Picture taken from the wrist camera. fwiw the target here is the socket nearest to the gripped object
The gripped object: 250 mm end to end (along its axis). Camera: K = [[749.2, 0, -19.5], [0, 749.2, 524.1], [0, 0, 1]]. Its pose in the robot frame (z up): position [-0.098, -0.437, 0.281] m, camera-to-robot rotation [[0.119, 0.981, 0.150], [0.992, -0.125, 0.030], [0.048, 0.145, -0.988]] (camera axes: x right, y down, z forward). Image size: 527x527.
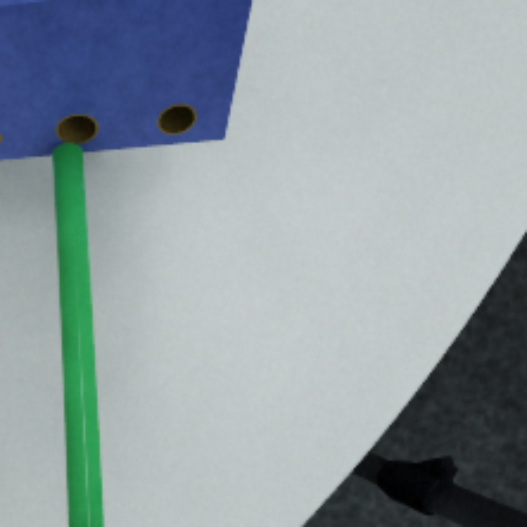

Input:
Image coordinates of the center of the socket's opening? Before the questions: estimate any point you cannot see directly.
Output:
(77, 129)
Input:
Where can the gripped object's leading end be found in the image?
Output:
(67, 154)
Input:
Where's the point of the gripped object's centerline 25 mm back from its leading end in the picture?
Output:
(70, 225)
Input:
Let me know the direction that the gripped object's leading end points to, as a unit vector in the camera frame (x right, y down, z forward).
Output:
[0.01, -0.94, 0.33]
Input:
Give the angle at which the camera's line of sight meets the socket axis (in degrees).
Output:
46 degrees
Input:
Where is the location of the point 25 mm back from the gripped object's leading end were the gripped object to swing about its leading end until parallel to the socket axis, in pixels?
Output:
(67, 228)
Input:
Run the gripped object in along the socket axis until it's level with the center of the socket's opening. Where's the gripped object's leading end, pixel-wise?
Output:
(67, 147)
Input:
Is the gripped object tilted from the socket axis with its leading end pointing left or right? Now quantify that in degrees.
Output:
Left, 1 degree
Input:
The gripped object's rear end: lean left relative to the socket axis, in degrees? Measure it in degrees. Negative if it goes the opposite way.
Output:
-1
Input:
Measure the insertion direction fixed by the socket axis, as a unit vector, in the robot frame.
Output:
[-0.89, 0.16, -0.42]
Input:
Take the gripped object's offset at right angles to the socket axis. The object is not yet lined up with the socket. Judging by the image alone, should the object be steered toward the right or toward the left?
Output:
Toward the right
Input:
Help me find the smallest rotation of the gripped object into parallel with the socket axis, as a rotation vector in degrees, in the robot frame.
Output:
[1, 3, -1]
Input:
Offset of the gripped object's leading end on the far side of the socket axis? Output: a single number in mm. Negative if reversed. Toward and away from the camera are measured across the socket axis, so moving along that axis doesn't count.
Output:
+6.1
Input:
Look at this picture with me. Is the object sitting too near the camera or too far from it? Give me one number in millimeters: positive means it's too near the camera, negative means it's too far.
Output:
-6.1 mm
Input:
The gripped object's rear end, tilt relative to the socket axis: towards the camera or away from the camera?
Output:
Towards
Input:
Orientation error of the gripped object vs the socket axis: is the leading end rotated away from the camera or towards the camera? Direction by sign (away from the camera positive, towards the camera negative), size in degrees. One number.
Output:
+2
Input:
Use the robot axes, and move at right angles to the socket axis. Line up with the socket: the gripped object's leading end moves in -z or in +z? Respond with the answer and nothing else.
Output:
+z
